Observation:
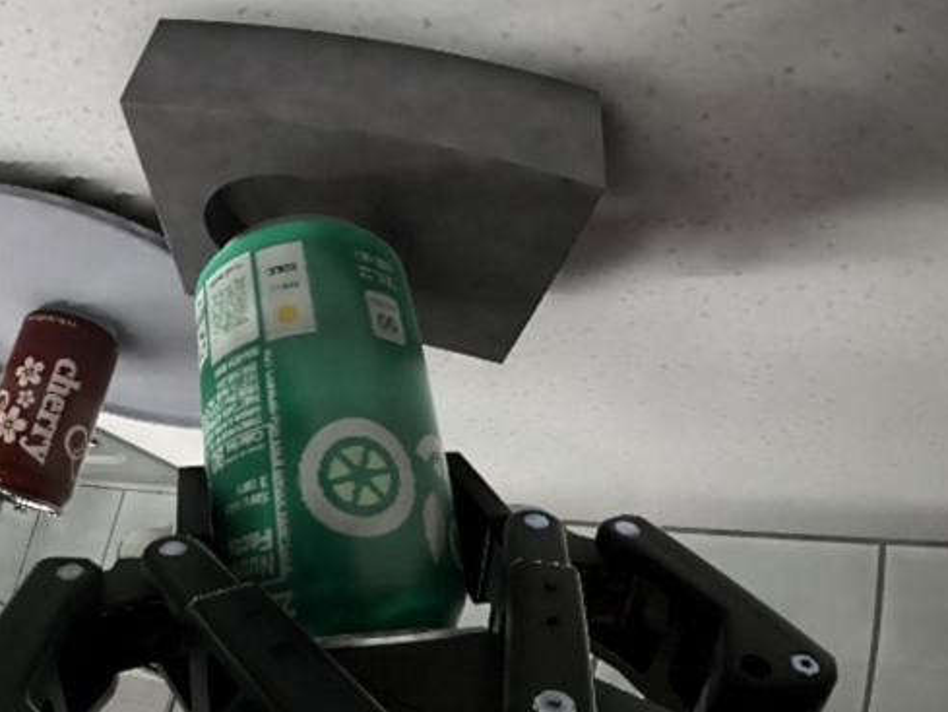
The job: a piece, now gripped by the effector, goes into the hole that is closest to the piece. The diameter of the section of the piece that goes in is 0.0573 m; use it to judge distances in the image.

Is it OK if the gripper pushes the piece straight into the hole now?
No. Swing the piece's back end 18 degrees to the left and 9 degrees further from the camera, pivoting on its leading end. Then push it straight in.

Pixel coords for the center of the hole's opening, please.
(302, 240)

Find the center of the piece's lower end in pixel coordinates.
(297, 268)

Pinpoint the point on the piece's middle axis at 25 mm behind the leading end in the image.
(308, 344)

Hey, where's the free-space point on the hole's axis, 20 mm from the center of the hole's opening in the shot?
(286, 300)

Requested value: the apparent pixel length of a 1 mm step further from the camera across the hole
1.9

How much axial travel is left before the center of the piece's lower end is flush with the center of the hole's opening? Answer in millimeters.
9.5 mm

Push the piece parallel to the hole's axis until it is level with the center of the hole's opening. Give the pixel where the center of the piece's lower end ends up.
(304, 240)
